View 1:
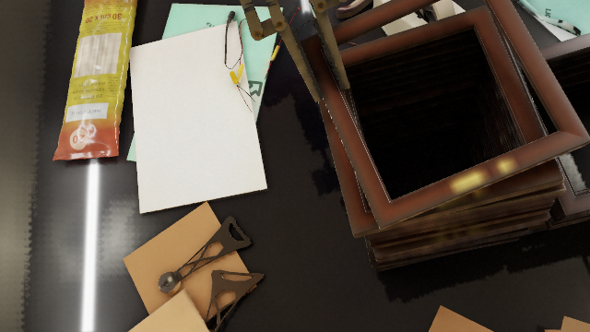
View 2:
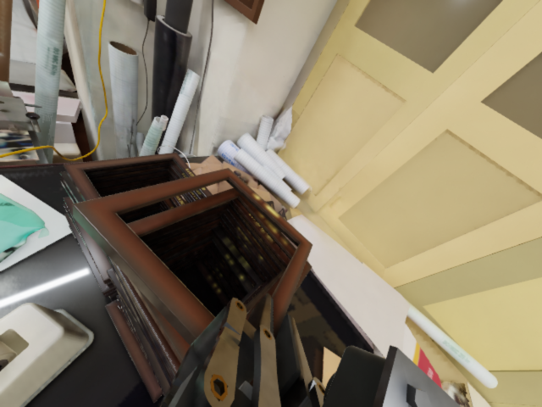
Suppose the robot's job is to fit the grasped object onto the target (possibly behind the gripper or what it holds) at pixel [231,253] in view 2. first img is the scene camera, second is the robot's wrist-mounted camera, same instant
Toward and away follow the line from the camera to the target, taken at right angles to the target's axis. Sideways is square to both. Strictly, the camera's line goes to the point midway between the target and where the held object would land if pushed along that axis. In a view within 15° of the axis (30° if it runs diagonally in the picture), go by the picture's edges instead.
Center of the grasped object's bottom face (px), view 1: [433, 93]
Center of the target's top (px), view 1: [423, 113]
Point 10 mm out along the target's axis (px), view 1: [423, 108]
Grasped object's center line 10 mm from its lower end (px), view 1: [434, 89]
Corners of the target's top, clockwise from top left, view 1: [307, 60], [486, 4], [564, 179], [352, 235]
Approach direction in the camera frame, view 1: [0.22, 0.34, 0.91]
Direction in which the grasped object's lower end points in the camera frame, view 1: [0.18, 0.22, 0.96]
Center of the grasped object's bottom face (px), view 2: [229, 239]
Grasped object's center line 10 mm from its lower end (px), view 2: [233, 233]
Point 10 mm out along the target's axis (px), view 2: [234, 249]
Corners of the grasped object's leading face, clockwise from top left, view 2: [72, 216], [224, 174], [306, 250], [241, 402]
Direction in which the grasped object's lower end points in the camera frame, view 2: [-0.54, 0.67, 0.51]
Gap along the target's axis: 23.2 mm
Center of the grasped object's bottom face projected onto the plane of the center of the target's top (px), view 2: [223, 248]
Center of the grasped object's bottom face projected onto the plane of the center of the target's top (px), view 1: [433, 105]
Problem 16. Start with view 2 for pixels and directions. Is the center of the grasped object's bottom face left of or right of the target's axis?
Left
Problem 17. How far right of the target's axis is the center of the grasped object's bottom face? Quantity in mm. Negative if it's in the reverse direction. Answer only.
-11.5
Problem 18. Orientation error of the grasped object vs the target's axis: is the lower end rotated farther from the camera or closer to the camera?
Closer
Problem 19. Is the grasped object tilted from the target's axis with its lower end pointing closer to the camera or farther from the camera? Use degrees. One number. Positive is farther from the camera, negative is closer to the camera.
-8.1
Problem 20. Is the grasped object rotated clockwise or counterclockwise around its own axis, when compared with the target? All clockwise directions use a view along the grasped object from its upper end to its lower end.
Counterclockwise
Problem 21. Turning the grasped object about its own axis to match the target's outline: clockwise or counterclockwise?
Clockwise
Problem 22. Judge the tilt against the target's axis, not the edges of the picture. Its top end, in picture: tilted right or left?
right
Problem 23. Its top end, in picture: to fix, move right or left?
left
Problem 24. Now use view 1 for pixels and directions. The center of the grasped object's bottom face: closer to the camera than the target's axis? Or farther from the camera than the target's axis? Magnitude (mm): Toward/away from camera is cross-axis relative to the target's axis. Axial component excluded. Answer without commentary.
7.8 mm farther
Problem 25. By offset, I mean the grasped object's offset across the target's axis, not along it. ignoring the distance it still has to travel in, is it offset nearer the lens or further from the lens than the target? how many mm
further from the lens, 7.8 mm
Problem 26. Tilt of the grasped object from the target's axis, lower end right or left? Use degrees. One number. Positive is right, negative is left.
-3.3
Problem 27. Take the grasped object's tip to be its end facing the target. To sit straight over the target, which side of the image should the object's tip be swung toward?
Right
